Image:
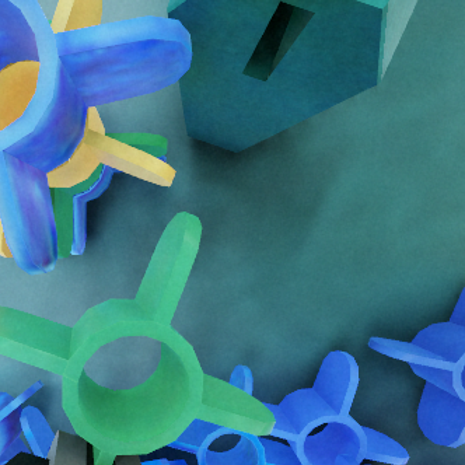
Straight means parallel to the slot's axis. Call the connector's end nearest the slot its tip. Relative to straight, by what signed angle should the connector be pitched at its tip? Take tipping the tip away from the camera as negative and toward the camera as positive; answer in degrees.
+5°

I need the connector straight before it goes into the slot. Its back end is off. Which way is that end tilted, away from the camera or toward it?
Toward the camera.

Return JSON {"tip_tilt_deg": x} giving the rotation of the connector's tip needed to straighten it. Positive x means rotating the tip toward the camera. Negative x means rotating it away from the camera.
{"tip_tilt_deg": 5}

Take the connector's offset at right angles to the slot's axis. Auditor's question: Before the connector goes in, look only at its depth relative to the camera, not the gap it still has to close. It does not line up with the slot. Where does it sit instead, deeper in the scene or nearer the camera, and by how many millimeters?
Nearer the camera, 2.2 mm

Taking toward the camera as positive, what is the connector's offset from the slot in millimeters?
2.2 mm

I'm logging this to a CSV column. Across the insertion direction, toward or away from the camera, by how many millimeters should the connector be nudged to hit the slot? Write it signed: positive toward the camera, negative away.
-2.2

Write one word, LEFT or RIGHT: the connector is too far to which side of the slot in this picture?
LEFT

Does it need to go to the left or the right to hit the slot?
right

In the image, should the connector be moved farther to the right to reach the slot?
Yes
